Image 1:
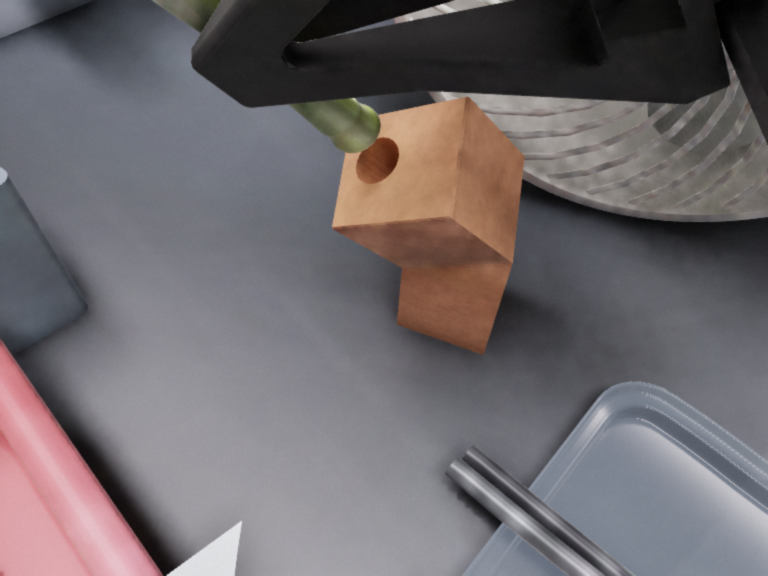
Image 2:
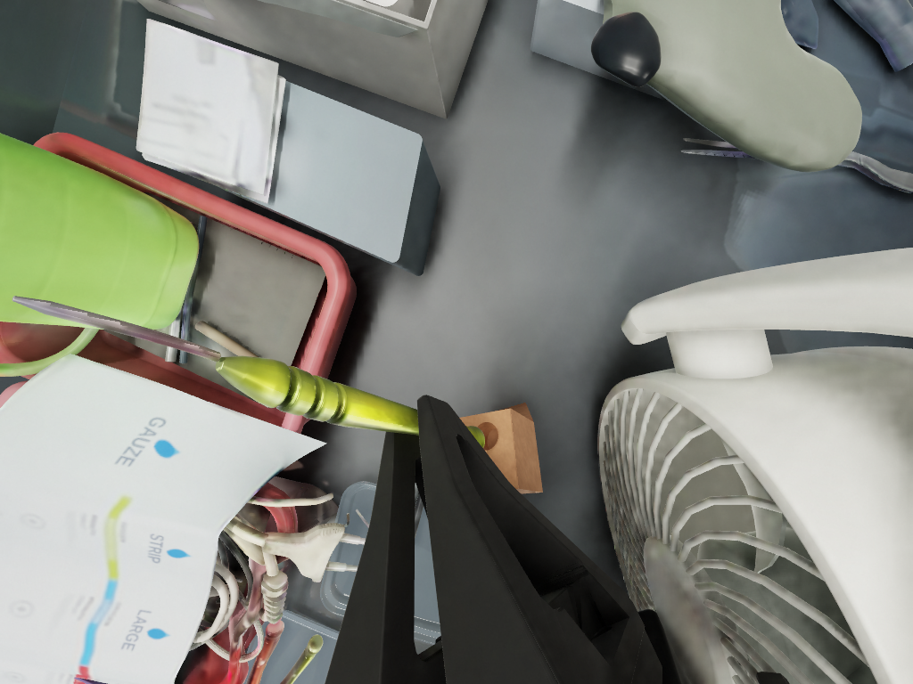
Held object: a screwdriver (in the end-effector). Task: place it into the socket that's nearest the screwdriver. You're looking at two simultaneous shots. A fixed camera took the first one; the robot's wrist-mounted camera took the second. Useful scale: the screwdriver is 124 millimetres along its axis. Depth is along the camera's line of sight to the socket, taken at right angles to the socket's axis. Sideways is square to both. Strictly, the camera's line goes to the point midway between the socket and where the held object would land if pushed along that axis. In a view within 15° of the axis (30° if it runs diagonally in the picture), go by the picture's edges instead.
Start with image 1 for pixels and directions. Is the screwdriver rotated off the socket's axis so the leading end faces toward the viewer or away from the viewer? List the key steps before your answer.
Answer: Leading end at (362, 133)
30 mm back along its center line: (266, 56)
If it were straight, that would be at (262, 56)
The difference has a component of 3.0 px toward the viewer
At about 3.22 px/mm, that's 3.0 / 3.22 = 0.9 mm
Its rear end leans asin(0.9 / 30) = 2° that way, so its leading end points away from the viewer
=> Away
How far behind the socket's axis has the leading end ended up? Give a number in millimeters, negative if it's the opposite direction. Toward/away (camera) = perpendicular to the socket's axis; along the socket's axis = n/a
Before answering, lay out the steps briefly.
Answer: Image 1: leading end at (362, 133), socket at (377, 161)
Image 2: leading end at (474, 441), socket at (485, 436)
Let g be the gap along the axis, d the offset away from image 1's camera, and s the offset downward in image 1
s ≈ -2.8 mm
In image 1 it looks 5.9 mm out along the axis: 0.71 g + 0.7 d + 0.01 s = 5.9
In image 2 it looks 3.6 mm across the axis (down is positive): -0.99 d - 0.17 s = 3.6
Solving: g = 11.5 mm, d = -3.2 mm
=> -3.2
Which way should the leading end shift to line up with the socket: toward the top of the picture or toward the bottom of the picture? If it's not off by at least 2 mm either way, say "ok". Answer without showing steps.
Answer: Down
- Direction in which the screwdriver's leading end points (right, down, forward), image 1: [0.54, 0.28, 0.80]
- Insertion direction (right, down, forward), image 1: [0.57, 0.28, 0.77]
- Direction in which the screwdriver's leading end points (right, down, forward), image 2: [0.51, 0.35, 0.78]
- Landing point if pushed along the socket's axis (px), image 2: (487, 445)
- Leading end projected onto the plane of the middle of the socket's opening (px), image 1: (392, 157)
